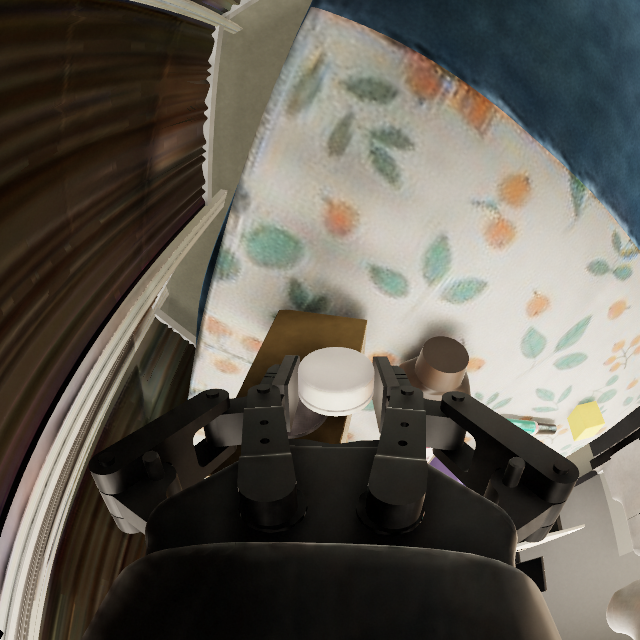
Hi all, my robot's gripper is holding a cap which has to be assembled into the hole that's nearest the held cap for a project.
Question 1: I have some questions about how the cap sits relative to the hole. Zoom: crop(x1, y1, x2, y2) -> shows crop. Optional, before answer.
crop(210, 240, 490, 520)
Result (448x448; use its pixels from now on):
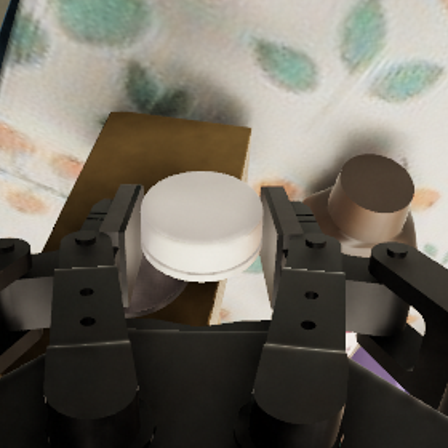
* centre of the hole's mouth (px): (128, 259)
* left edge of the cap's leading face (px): (140, 244)
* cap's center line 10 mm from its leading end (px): (201, 214)
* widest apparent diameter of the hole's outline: 121 px
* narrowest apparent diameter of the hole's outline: 100 px
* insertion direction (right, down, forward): [0.04, 0.74, 0.67]
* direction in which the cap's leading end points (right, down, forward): [0.02, 0.88, 0.48]
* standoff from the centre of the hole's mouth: 9.4 mm
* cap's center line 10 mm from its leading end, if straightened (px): (201, 220)
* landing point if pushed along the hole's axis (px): (201, 256)
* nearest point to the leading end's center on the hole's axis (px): (124, 242)

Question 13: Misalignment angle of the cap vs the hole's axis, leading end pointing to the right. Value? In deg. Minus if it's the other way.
-3

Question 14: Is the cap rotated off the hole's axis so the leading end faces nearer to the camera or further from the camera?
nearer

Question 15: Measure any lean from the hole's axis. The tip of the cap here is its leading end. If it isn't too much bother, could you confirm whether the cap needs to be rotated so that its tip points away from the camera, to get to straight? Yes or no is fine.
Yes
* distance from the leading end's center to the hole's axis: 23.9 mm
